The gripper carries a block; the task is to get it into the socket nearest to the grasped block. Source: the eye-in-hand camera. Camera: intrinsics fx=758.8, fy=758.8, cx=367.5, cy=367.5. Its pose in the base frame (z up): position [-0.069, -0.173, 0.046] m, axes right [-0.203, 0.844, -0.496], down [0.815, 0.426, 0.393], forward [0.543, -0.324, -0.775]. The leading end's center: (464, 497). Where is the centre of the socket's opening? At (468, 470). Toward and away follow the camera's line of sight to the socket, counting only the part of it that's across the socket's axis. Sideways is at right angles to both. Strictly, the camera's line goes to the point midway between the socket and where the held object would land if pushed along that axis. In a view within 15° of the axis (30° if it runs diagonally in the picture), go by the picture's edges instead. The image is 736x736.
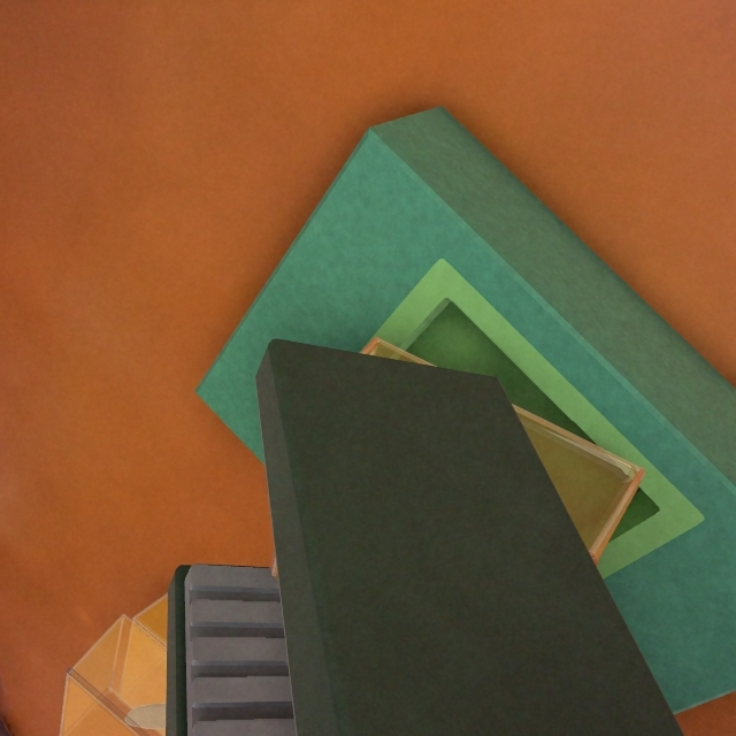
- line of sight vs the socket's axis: 39°
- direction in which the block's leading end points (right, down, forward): [0.49, -0.39, 0.77]
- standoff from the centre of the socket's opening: 4.4 mm
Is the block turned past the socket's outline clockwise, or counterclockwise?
counterclockwise
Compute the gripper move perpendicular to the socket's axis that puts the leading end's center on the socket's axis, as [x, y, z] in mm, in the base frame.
[-0.3, -1.5, 0.0]
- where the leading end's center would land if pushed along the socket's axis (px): (479, 478)
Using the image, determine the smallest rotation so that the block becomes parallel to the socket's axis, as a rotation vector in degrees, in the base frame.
[0, 0, 0]
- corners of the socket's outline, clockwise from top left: (446, 295), (662, 509), (487, 617), (316, 439)
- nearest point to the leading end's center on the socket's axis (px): (453, 489)
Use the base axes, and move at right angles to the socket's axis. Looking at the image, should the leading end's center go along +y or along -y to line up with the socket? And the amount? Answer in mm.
1.5 mm -y
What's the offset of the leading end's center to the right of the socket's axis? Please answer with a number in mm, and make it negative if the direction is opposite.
1.5
